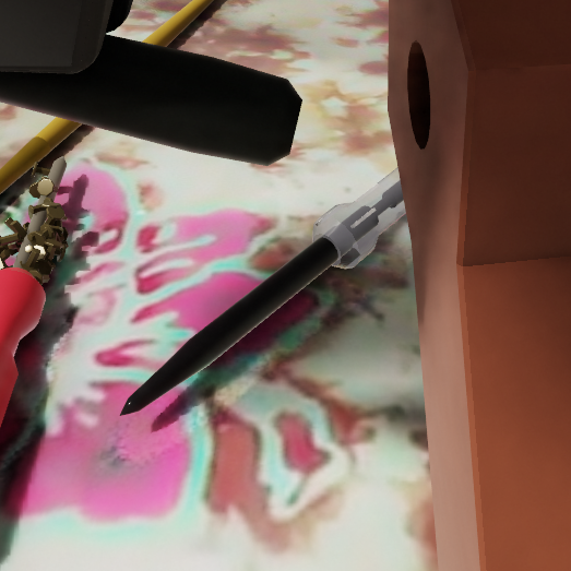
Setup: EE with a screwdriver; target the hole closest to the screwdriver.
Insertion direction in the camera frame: [0.99, -0.08, 0.15]
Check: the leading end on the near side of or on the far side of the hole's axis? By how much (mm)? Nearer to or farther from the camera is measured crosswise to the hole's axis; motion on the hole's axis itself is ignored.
Near side, 8.9 mm
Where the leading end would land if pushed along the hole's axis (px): [436, 117]
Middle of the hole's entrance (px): [418, 95]
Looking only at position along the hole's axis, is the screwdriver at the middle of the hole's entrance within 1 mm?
No
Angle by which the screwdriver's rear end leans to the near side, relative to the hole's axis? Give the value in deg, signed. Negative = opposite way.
-3.2
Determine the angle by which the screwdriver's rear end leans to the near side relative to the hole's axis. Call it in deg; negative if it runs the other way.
-3.2
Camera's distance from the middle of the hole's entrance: 9.8 cm
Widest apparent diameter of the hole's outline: 108 px
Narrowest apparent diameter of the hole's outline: 22 px
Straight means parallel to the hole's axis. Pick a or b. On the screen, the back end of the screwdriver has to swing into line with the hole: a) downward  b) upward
a
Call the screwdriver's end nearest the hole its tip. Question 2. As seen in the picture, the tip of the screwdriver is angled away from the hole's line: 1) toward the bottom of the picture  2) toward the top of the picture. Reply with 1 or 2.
1
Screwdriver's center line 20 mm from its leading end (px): [108, 82]
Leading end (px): [296, 127]
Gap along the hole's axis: 15.3 mm
